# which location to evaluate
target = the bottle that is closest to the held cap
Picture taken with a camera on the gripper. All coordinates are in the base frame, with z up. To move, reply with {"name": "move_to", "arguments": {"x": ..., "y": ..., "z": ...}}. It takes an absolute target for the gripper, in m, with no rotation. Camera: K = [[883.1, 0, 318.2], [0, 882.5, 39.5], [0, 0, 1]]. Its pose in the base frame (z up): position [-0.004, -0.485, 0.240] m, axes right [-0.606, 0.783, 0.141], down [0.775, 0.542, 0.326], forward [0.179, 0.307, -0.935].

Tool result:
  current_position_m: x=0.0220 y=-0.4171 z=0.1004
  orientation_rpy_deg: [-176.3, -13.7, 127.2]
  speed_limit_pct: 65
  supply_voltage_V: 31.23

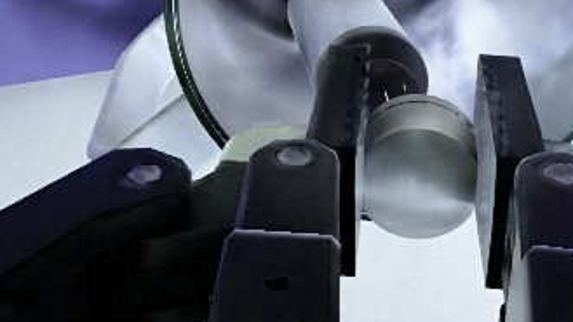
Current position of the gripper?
x=0.0220 y=-0.4171 z=0.1004
